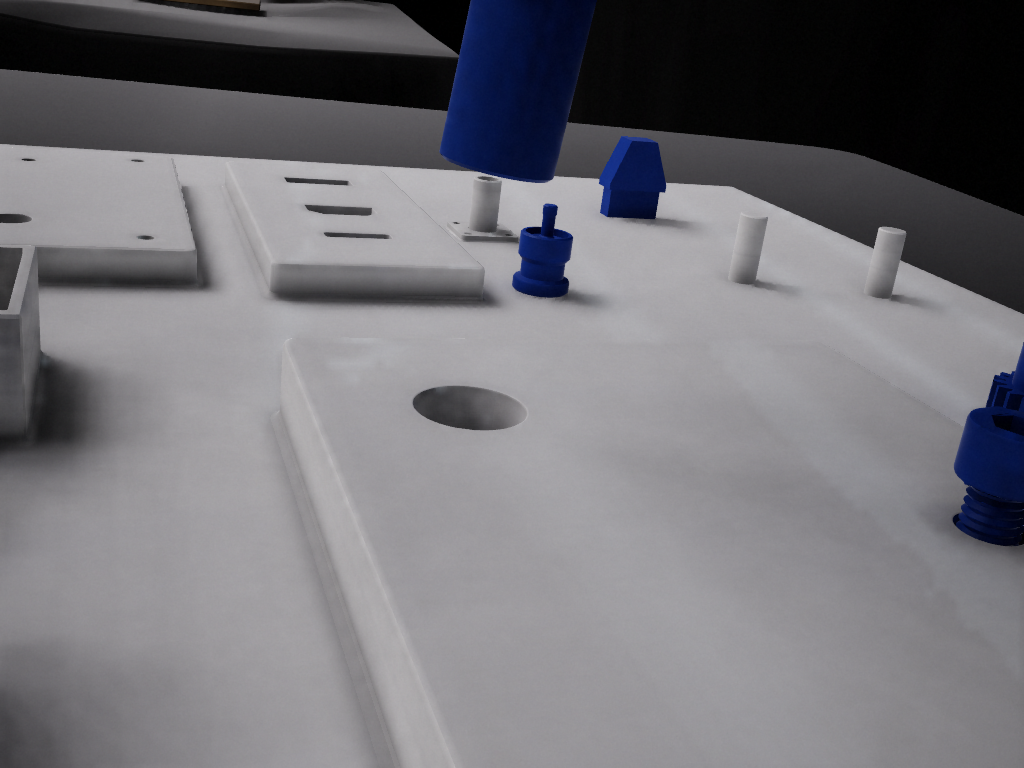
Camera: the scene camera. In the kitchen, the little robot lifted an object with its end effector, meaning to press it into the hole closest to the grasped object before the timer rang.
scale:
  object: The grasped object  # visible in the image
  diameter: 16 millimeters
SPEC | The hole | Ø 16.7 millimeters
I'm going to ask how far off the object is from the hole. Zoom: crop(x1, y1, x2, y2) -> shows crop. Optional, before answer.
crop(140, 0, 720, 580)
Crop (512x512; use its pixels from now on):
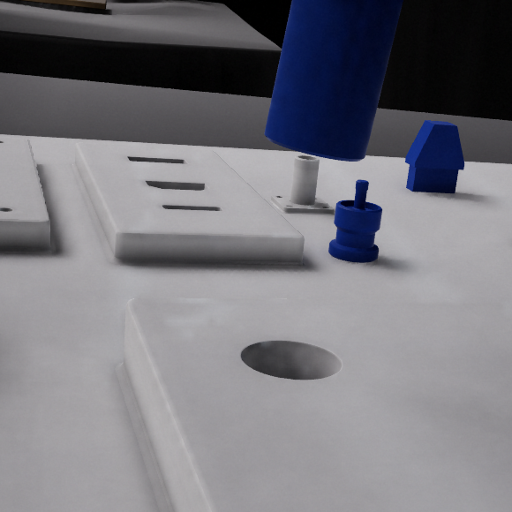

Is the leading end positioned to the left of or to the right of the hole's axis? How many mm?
left, 0.1 mm

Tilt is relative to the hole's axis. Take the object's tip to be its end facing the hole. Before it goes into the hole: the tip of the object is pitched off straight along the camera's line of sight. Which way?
Toward the lens

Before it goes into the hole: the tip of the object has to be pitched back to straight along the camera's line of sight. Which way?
Away from the lens

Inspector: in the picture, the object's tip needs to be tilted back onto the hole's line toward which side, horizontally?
Right

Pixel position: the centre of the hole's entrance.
(291, 358)

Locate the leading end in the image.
(314, 148)

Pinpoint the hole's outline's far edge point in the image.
(293, 340)

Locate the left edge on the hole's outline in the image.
(241, 353)

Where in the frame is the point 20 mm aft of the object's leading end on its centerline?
(343, 16)

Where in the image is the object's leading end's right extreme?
(364, 160)

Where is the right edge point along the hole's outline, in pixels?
(341, 364)

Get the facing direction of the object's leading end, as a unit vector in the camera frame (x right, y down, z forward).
[-0.23, 0.92, 0.32]

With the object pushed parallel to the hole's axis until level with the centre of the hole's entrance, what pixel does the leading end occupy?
(290, 357)

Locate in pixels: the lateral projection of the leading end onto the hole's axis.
(315, 148)

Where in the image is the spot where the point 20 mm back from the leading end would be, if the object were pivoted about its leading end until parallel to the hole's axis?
(329, 13)
